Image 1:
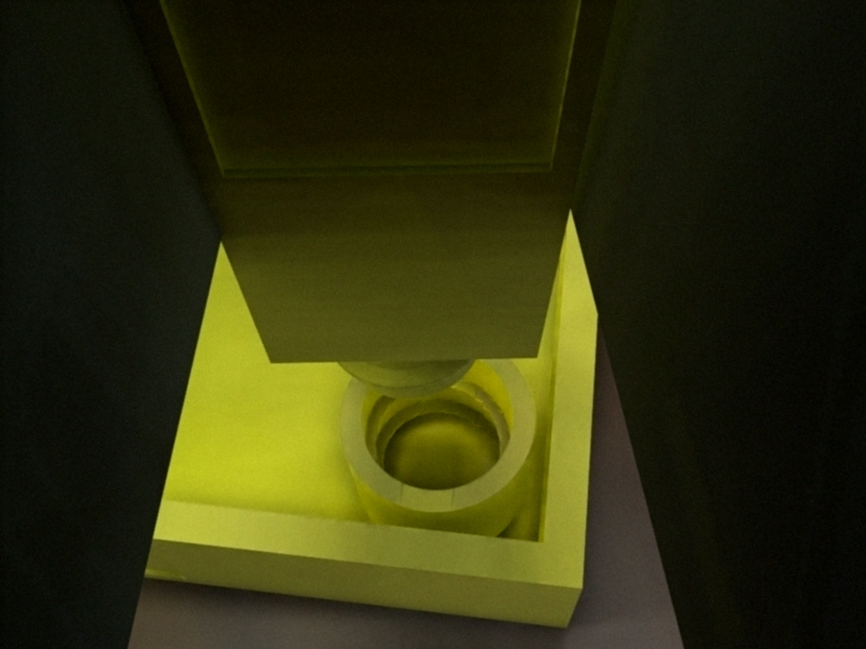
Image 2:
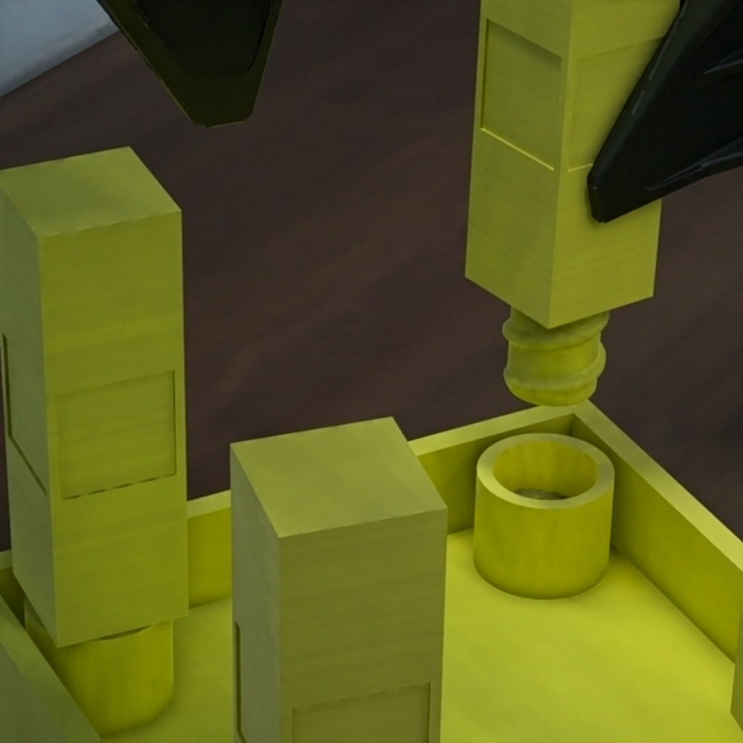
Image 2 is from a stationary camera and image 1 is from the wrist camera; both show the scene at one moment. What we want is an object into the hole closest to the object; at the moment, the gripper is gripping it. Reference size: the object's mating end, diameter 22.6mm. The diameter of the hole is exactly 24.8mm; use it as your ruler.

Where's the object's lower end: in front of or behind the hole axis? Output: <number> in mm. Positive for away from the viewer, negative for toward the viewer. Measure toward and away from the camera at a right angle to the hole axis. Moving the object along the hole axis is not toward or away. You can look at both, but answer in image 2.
-3.5

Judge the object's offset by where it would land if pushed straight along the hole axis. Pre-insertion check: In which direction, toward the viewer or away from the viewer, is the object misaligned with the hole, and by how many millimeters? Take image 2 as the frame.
Toward the viewer, 3.5 mm

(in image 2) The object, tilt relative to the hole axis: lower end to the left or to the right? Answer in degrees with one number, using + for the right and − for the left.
-1

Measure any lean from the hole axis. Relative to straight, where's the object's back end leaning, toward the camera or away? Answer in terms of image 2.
It's leaning away from the camera.
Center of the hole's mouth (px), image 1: (436, 416)
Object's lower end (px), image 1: (410, 333)
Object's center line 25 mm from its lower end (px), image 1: (404, 245)
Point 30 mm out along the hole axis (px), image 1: (428, 331)
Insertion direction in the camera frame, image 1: [0.04, 0.47, 0.88]
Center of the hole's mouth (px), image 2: (545, 470)
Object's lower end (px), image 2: (550, 385)
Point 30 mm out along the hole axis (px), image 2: (552, 360)
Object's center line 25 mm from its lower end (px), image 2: (557, 287)
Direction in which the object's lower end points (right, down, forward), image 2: [-0.04, 0.88, 0.48]
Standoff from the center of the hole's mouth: 25.3 mm
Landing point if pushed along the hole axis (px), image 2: (544, 478)
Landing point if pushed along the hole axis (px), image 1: (420, 404)

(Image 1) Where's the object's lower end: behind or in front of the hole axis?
Behind

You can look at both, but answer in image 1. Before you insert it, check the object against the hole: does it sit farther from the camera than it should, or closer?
Farther

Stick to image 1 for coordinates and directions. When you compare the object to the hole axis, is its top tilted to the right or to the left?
Right

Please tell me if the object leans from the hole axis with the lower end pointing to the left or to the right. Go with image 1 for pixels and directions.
Left

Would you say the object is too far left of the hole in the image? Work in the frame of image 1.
Yes

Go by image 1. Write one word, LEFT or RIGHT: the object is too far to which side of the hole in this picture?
LEFT
